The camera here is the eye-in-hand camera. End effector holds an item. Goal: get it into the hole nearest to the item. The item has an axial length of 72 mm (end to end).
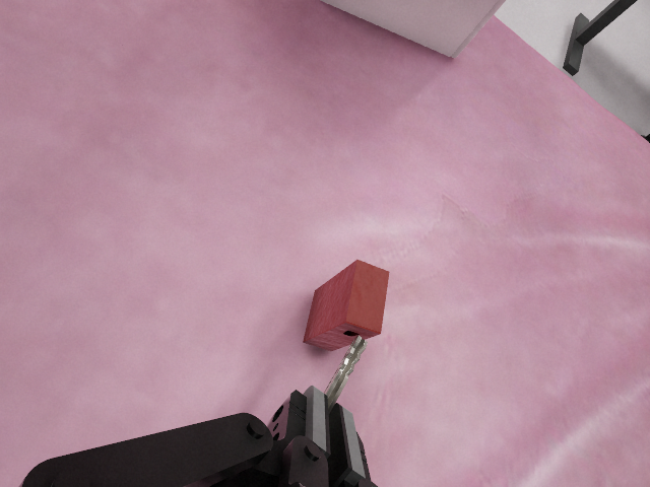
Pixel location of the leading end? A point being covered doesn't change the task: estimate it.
(361, 337)

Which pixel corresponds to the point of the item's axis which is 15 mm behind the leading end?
(343, 369)

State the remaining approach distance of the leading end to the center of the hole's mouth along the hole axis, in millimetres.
2.8 mm

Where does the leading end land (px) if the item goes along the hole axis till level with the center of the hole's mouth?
(362, 331)

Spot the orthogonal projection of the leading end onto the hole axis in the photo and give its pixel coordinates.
(349, 339)

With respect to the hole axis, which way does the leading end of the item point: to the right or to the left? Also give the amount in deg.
19° right

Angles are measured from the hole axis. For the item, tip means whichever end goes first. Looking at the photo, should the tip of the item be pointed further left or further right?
It should be pointed further left.

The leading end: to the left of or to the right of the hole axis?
Right

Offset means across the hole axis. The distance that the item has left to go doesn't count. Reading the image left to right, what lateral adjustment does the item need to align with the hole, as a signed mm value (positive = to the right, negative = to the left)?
-4.9 mm

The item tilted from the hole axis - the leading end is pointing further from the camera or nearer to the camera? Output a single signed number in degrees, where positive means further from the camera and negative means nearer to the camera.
0

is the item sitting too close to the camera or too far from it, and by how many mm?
too close to the camera, 6.5 mm

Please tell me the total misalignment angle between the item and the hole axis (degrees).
19

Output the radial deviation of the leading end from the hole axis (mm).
8.2
